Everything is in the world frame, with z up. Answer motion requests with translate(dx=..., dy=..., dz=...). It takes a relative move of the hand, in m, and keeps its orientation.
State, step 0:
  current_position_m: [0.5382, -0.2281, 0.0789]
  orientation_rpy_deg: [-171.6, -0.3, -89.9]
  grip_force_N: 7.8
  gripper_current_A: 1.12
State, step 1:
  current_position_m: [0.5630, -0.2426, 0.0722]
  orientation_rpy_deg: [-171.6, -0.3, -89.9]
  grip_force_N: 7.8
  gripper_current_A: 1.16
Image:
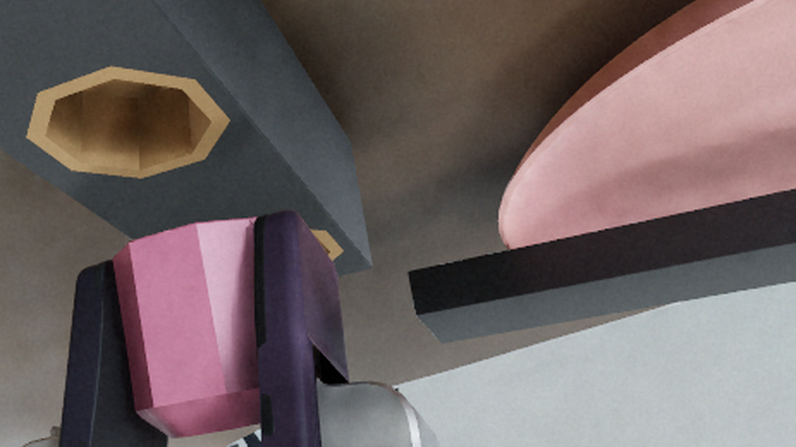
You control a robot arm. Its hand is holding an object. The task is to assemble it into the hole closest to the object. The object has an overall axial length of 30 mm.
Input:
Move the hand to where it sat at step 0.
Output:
translate(dx=-0.0248, dy=0.0145, dz=0.0067)
